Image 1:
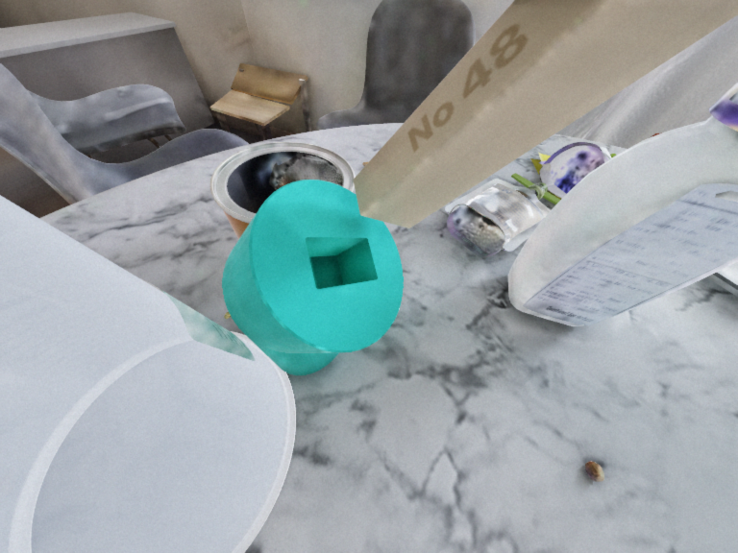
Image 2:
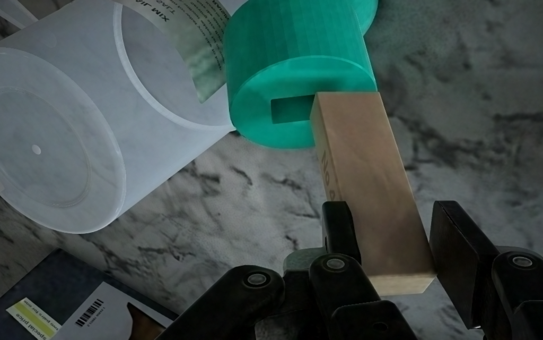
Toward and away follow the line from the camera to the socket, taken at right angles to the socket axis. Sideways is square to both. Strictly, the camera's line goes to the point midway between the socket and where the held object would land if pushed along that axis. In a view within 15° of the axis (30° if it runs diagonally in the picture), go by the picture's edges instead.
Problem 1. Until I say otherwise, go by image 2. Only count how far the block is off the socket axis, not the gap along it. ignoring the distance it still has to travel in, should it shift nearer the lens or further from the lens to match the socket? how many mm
further from the lens, 13.8 mm
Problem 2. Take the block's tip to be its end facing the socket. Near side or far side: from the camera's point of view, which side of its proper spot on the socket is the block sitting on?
Near side
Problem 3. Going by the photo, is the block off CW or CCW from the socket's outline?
It's off 9° CW.
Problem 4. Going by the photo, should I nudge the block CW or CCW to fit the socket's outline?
Nudge it 9° CCW.
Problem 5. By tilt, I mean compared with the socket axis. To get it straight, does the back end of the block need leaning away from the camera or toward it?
Away from the camera
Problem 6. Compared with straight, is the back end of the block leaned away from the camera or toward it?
Toward the camera
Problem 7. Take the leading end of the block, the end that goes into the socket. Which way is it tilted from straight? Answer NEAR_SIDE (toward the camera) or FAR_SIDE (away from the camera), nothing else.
FAR_SIDE
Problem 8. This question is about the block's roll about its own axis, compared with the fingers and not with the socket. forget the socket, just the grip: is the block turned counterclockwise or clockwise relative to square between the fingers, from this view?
clockwise
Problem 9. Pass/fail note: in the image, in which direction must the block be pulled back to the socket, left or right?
Left
